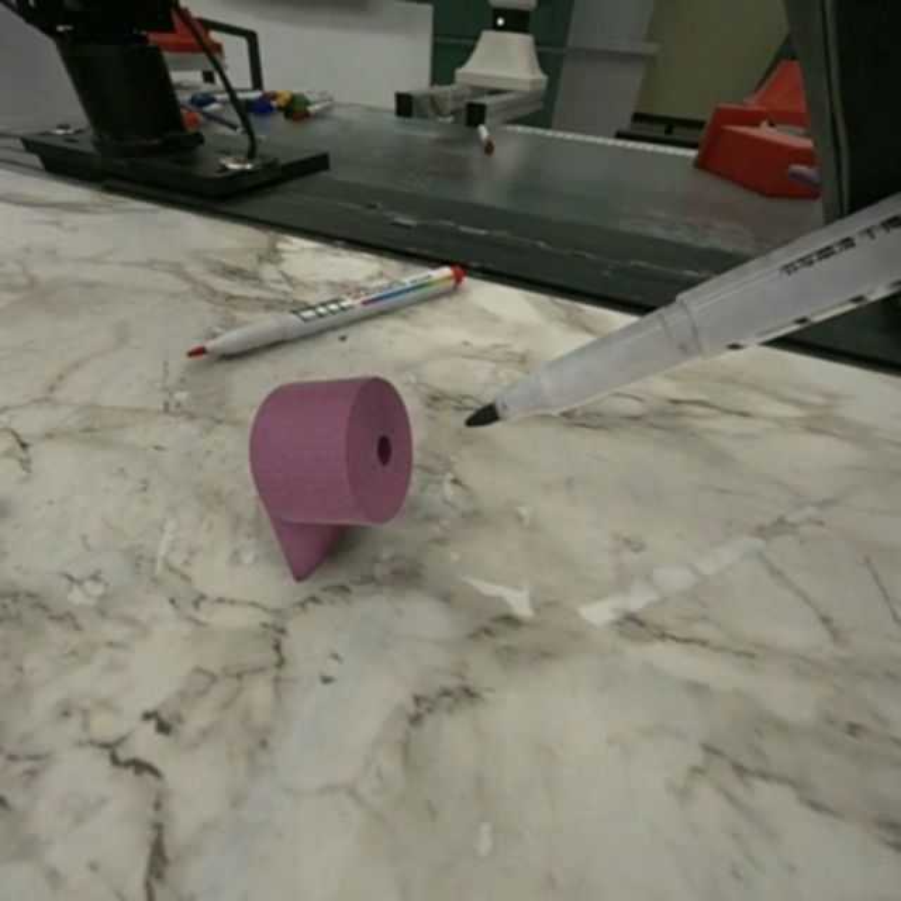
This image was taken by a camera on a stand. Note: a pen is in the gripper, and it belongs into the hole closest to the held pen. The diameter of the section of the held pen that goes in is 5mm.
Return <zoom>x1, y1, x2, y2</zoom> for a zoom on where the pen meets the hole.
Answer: <zoom>290, 210, 640, 560</zoom>
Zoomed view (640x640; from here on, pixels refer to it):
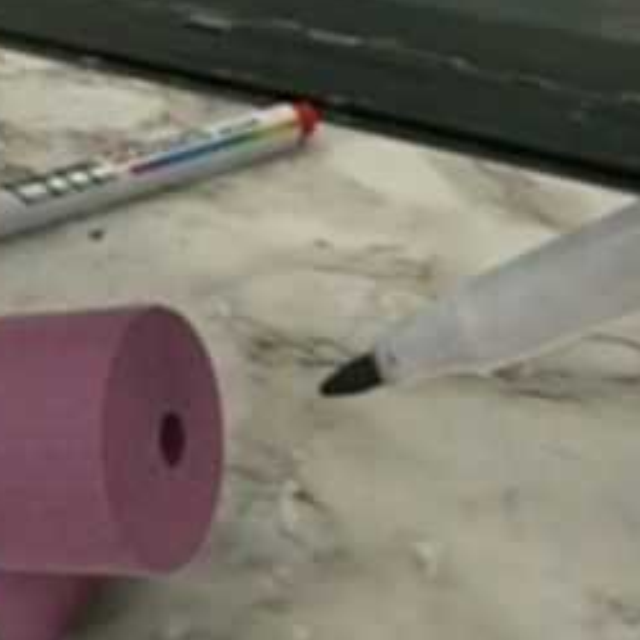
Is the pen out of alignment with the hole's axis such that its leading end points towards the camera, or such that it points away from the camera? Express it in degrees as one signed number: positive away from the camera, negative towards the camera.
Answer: 9
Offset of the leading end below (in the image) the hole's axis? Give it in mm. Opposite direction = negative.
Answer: -4.5
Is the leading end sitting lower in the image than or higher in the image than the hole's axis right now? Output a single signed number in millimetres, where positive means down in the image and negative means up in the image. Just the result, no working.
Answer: -4.5
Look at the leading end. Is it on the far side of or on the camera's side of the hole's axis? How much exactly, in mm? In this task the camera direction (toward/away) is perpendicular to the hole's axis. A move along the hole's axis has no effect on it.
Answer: 4.8 mm to the camera's side
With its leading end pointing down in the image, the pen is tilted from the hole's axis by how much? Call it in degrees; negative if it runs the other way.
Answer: 19
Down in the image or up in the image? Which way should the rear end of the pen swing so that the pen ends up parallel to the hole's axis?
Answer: Down
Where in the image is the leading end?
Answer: (319,392)
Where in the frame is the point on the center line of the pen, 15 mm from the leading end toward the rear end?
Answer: (464,331)
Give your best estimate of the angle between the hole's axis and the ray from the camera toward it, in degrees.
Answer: 63
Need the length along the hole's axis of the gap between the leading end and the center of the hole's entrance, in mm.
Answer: 18.4
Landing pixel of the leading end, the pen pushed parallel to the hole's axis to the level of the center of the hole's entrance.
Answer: (150,398)
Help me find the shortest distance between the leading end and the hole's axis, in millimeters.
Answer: 6.6
